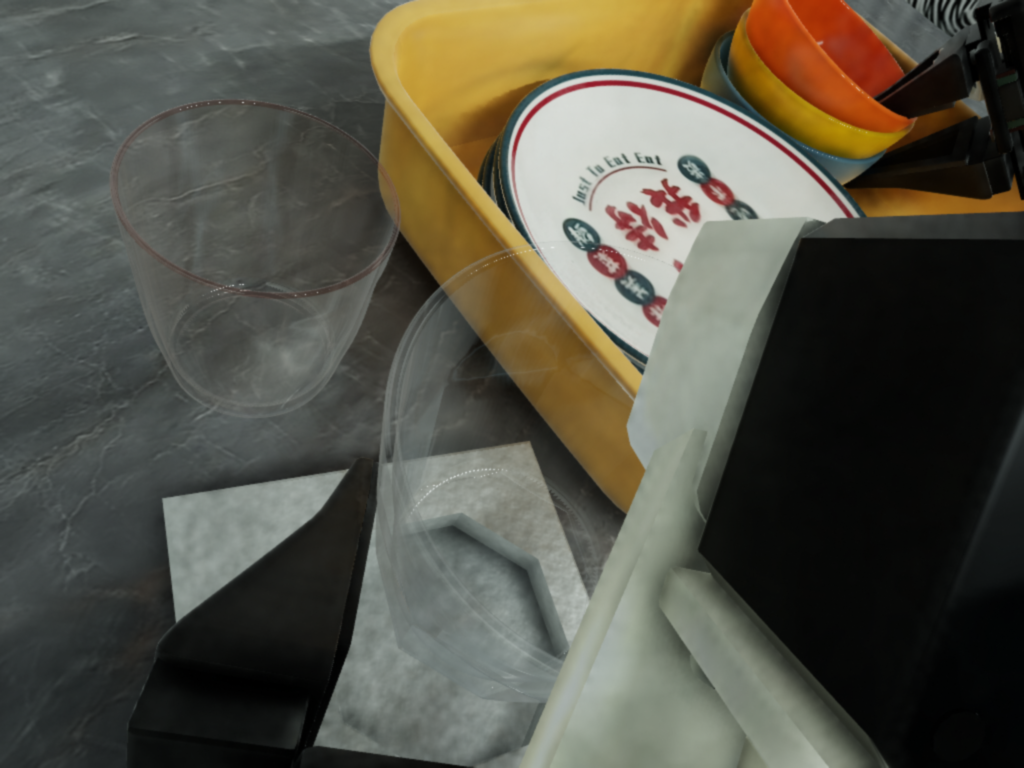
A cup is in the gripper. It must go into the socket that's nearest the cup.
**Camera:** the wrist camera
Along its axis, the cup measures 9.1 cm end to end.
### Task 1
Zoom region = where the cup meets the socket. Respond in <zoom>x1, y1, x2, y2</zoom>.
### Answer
<zoom>90, 188, 670, 768</zoom>
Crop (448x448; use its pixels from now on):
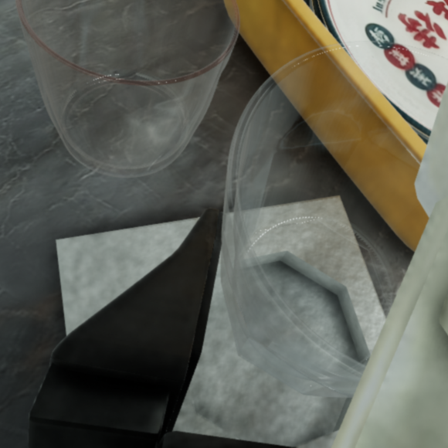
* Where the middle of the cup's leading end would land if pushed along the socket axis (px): (300, 307)
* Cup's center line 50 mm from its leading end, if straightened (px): (362, 240)
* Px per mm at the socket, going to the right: 2.8
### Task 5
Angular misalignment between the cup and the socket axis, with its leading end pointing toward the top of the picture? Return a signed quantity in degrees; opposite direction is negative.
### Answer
+3.9
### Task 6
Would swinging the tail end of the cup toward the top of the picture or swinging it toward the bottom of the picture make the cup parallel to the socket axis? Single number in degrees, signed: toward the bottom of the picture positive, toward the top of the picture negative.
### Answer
-3.9
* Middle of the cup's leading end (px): (308, 298)
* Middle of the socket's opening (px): (278, 342)
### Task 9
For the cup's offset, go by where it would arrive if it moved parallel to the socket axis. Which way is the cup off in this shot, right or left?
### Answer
It's off to the right.
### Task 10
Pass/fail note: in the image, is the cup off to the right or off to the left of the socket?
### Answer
Off to the right
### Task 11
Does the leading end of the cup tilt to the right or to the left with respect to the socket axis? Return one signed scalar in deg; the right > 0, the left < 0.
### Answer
+2.3
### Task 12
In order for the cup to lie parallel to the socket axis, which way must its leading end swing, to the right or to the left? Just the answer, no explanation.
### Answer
Left
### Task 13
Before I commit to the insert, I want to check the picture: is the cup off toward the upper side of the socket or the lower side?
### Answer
It's off toward the upper side in the picture.
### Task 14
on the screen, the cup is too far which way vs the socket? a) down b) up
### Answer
b
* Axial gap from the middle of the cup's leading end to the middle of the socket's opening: 10 mm
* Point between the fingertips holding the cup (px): (336, 254)
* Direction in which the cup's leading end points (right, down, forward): [-0.29, 0.49, 0.82]
